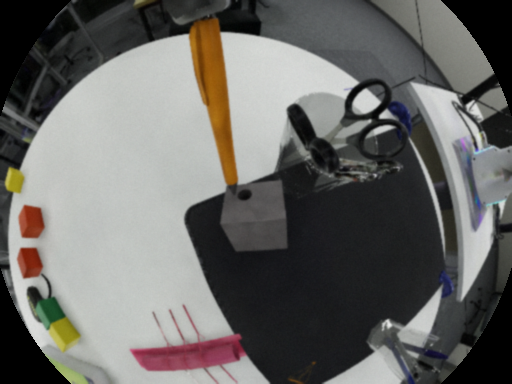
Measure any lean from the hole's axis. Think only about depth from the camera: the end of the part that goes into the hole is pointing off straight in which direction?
Away from the camera
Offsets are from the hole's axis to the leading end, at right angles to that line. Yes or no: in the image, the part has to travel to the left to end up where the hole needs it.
No
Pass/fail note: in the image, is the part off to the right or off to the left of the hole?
Off to the left
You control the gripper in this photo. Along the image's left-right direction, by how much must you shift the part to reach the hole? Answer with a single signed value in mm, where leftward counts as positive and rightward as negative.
-8 mm
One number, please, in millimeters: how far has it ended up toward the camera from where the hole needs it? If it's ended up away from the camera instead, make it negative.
-4 mm
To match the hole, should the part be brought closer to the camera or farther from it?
Closer
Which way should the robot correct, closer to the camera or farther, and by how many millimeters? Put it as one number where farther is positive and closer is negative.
-4 mm
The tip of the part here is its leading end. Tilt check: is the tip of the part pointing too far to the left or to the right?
left
